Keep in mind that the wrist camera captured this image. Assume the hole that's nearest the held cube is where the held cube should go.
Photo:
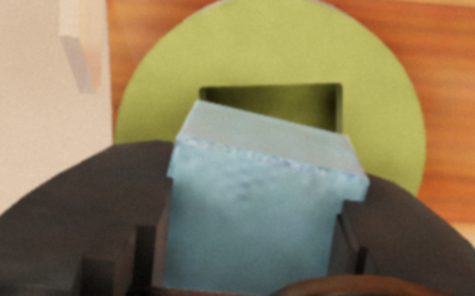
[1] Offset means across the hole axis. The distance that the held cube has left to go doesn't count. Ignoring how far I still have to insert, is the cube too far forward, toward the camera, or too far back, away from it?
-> It's too far forward.
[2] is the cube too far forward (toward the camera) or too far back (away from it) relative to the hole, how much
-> too far forward, 0.9 mm
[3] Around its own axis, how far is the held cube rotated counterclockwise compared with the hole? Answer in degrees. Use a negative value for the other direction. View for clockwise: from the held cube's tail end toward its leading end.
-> -16
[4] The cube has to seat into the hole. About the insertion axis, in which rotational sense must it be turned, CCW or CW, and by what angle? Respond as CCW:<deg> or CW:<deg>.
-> CCW:16
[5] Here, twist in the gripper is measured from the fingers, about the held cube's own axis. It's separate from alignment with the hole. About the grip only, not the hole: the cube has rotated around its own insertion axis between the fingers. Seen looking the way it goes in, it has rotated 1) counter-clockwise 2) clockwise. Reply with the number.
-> 2
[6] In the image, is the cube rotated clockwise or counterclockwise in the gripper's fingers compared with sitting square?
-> clockwise
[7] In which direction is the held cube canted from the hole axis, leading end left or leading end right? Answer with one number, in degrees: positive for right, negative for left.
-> 0
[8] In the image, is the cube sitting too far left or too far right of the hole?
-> Left
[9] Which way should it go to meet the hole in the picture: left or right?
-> Right
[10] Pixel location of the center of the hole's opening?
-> (273,155)
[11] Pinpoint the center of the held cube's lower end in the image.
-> (254,191)
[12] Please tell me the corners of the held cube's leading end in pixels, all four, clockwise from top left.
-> (196,96), (349,135), (306,277), (160,246)
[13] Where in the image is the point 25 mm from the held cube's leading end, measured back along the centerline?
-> (252,243)
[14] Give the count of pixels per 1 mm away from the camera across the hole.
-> 4.2
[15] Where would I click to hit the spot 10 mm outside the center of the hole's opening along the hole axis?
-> (273,168)
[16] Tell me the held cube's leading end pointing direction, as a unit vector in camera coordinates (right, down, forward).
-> [-0.10, -0.27, 0.96]
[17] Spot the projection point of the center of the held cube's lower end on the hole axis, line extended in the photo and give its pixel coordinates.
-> (274,195)
